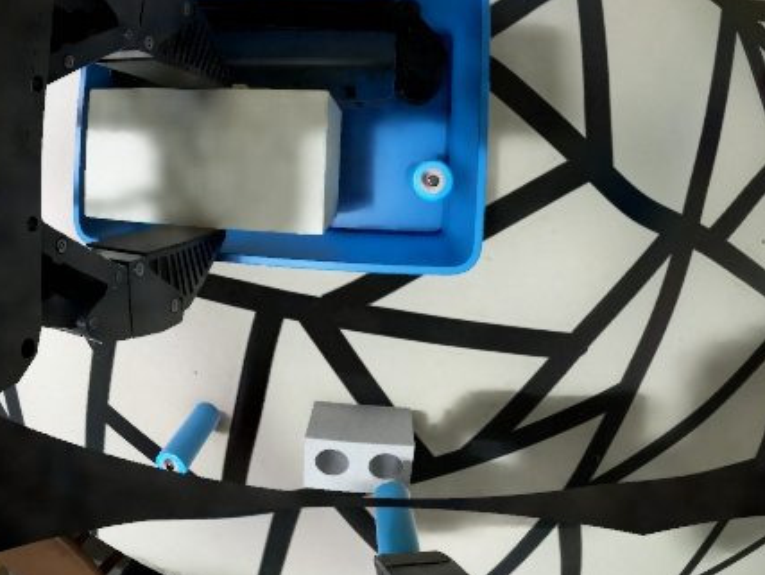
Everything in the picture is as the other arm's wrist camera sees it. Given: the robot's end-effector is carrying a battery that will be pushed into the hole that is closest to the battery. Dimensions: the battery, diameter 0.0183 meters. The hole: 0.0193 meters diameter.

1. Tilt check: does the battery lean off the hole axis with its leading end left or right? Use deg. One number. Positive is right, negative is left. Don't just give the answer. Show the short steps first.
Leading end at x=391, y=493
30 mm back along its center line: x=396, y=531
If it were straight, that would be at x=392, y=531
The difference has a component of 3.9 px right
At about 2.17 px/mm, that's 3.9 / 2.17 = 1.8 mm
Its tail end leans asin(1.8 / 30) = 3° that way, so its leading end points left
So: -3
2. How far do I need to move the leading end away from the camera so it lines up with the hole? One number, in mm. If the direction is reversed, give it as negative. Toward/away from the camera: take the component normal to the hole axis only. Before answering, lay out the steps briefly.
Leading end at x=391, y=493, hole at x=385, y=466
Gap along the axis ≈ 25.8 mm
Pushed straight in, it lands at x=390, y=466
Its miss has a component of 0.2 px away from the camera
Scale that way ≈ 1.35 px/mm
Offset = 0.2 / 1.35 = 0.1 mm
So: -0.1
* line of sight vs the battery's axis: 40 degrees
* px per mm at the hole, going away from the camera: 1.3
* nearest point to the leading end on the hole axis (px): x=385, y=493
